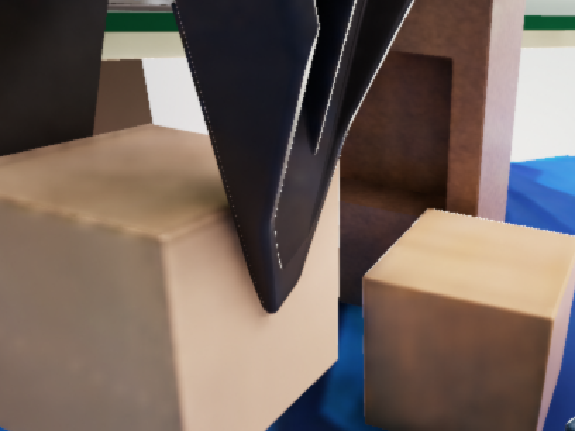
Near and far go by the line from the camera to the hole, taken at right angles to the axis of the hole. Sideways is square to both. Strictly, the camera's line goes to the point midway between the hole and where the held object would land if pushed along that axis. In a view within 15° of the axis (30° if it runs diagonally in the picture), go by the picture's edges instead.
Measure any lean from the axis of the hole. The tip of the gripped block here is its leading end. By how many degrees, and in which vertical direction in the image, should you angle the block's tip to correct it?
4° up
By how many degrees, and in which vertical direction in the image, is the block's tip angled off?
4° down
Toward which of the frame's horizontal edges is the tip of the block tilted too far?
Toward the bottom edge
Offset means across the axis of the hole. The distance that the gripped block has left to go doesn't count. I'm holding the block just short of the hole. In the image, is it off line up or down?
down
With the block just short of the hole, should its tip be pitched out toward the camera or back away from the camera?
Out toward the camera
